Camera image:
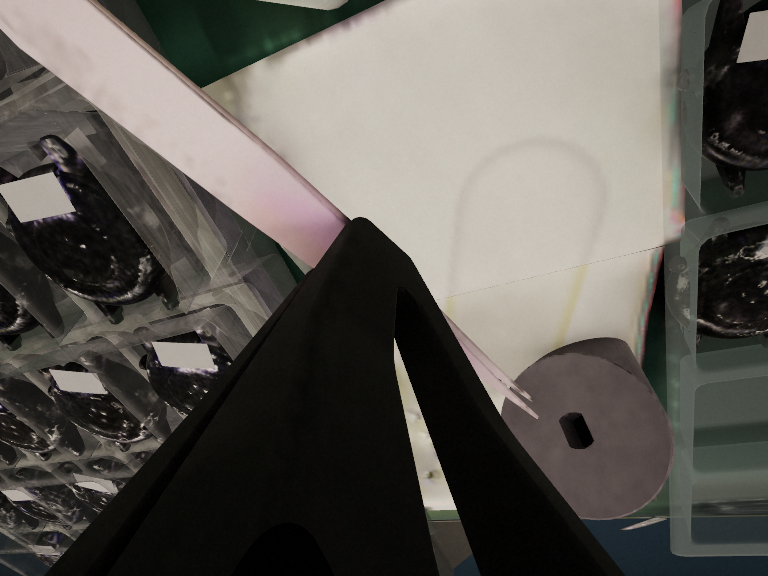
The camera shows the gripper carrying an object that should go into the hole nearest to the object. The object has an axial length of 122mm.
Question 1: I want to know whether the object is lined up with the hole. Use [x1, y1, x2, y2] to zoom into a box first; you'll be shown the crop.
[450, 340, 610, 500]
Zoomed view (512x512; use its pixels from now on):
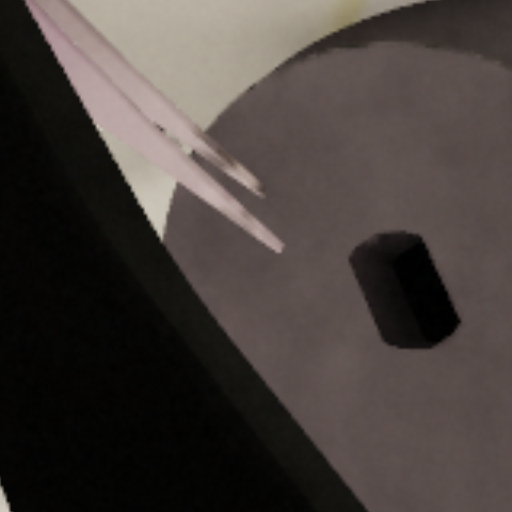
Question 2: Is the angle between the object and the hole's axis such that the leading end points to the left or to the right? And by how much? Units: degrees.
right, 9.2 deg
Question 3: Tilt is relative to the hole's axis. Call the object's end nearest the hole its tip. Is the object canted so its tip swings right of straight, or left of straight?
Right
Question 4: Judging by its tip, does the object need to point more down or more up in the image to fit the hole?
up
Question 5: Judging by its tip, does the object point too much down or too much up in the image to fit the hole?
down
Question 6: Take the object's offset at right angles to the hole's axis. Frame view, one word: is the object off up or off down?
up
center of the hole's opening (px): (402, 290)
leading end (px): (270, 218)
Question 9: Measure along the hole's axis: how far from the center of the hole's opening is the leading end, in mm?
Can't tell exactly when looking along the axis: probably 7 to 21 mm. A look from the side would settle it.
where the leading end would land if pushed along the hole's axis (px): (321, 229)
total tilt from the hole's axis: 21.2 deg
